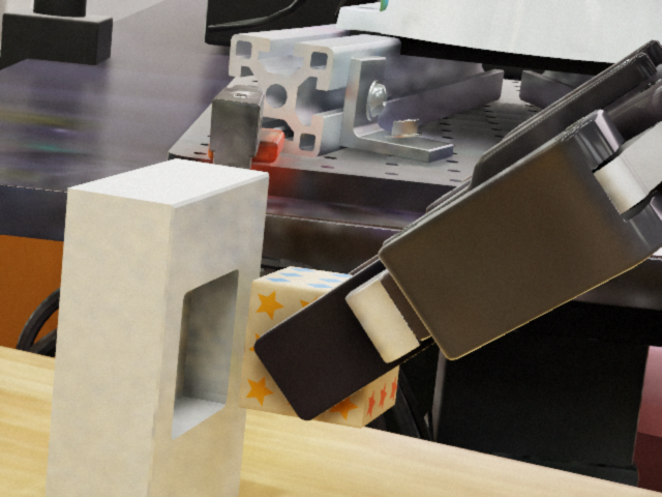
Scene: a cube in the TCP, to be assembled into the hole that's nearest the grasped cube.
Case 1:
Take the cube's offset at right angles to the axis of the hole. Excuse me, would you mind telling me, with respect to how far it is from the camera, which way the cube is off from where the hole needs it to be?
Too far from the camera
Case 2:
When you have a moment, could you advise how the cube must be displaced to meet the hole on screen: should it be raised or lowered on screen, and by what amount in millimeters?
Lowered, 6.3 mm
